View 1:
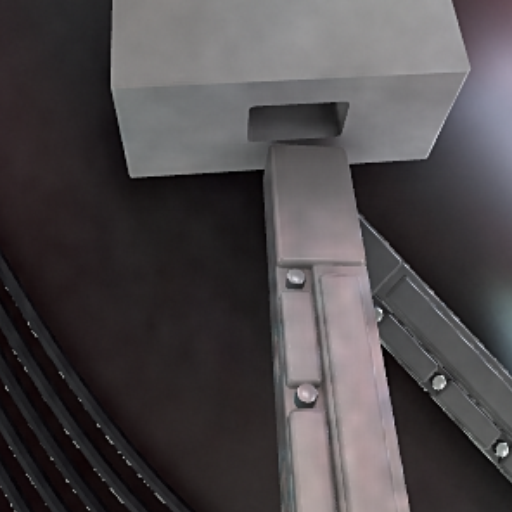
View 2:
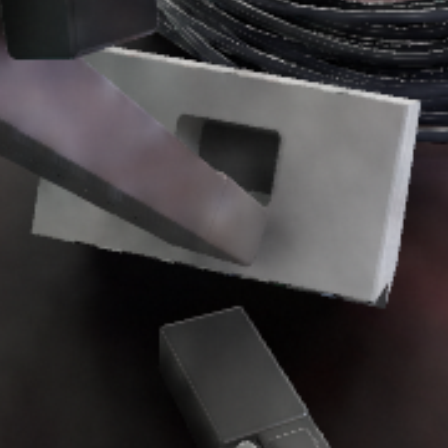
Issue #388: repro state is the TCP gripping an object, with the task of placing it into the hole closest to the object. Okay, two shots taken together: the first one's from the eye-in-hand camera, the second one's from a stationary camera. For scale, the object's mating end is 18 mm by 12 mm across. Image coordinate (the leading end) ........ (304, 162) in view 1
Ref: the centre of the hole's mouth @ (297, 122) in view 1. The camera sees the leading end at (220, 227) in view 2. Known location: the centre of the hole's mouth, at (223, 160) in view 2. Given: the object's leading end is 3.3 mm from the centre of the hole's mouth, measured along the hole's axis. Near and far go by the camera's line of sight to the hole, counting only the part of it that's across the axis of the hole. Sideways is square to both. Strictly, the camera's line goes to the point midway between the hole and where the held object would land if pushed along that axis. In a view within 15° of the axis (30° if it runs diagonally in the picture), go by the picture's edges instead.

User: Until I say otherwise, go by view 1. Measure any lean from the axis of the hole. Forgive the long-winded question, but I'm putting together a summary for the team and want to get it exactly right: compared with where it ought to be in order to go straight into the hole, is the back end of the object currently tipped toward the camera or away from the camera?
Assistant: Toward
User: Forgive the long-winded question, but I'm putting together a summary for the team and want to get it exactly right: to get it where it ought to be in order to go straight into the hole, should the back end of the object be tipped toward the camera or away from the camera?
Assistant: Away
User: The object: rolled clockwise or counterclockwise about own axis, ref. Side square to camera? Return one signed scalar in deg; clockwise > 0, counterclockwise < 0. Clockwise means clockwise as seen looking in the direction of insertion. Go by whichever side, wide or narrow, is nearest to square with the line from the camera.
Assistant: +13
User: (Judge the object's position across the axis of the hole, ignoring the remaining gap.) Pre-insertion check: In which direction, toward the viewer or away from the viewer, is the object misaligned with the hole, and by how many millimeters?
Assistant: Away from the viewer, 13.1 mm
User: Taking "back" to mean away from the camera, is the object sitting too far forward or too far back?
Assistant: too far back
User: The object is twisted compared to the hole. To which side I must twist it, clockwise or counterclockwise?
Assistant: Counterclockwise
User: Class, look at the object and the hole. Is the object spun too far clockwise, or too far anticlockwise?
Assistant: clockwise
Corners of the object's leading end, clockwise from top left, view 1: (268, 141), (347, 145), (337, 181), (262, 178)
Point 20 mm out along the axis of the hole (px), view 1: (308, 207)
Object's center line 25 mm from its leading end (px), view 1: (314, 249)
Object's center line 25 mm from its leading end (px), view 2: (181, 202)
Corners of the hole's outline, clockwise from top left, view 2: (178, 112), (281, 131), (269, 208), (166, 188)
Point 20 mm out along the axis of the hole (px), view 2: (193, 168)
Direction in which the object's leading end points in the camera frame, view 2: [0.14, 0.26, 0.96]
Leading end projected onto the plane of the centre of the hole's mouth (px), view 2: (224, 225)
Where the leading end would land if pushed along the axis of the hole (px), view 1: (302, 149)
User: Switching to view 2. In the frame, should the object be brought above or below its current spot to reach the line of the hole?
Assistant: Above
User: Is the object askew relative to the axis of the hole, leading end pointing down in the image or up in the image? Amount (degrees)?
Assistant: 17 degrees down
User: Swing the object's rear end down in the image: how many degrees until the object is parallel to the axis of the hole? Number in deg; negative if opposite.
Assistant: +17
